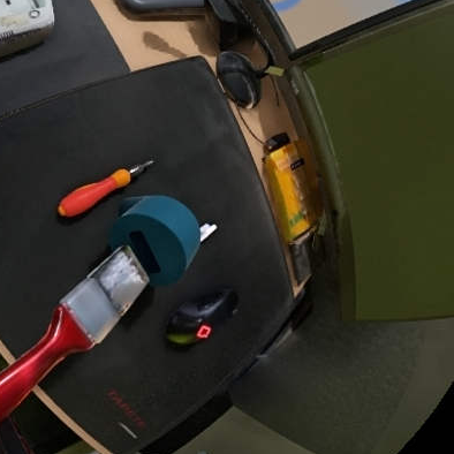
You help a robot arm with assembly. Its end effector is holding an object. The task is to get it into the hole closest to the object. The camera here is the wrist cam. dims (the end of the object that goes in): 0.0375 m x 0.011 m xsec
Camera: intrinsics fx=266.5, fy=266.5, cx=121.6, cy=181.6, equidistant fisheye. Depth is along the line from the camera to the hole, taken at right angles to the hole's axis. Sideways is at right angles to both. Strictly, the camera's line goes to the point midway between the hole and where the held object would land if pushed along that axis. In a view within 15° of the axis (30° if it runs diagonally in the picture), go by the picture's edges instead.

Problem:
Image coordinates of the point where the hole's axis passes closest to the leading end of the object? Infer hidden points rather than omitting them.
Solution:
[141, 257]
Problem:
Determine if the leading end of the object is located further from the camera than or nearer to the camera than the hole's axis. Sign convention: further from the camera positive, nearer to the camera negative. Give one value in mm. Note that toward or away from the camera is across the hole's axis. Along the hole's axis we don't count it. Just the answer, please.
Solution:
9.7
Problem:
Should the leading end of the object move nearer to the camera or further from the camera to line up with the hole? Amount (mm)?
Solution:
9.7 mm nearer
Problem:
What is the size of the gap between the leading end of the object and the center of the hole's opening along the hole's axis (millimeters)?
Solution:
5.9
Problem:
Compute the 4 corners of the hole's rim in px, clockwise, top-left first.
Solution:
[127, 232], [141, 229], [162, 272], [148, 273]
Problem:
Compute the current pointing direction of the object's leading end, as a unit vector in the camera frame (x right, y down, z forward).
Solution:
[0.52, -0.32, 0.79]
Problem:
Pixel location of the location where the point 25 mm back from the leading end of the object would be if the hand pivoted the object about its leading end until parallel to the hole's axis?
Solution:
[119, 281]
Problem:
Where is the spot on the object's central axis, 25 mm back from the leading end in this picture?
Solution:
[119, 281]
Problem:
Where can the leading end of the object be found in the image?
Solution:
[136, 263]
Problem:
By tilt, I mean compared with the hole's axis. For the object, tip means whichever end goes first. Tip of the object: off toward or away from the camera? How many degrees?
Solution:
Away, 2°
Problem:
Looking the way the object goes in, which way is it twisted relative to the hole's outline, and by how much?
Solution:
Counterclockwise, 6°
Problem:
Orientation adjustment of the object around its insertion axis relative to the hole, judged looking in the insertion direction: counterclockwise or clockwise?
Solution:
clockwise
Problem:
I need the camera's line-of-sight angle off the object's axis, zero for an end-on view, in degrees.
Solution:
47
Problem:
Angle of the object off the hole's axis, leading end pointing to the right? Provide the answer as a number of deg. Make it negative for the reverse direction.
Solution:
0
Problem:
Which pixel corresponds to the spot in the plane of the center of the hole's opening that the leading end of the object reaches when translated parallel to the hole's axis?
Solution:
[139, 259]
